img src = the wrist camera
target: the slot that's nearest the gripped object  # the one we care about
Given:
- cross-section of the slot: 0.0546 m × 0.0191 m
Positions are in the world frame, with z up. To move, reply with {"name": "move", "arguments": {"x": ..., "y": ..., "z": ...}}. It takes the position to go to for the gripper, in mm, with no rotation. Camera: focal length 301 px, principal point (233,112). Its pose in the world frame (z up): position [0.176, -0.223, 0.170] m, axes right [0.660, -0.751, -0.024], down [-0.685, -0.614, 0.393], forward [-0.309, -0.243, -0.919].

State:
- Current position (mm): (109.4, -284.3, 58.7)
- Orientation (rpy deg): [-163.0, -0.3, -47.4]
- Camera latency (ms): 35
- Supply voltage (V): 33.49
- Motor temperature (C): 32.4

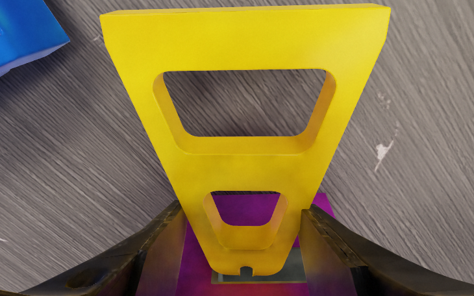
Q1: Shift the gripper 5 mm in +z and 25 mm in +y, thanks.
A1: {"name": "move", "arguments": {"x": 109.4, "y": -259.3, "z": 63.7}}
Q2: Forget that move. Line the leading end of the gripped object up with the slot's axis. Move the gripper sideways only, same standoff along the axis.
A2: {"name": "move", "arguments": {"x": 118.5, "y": -293.7, "z": 58.1}}
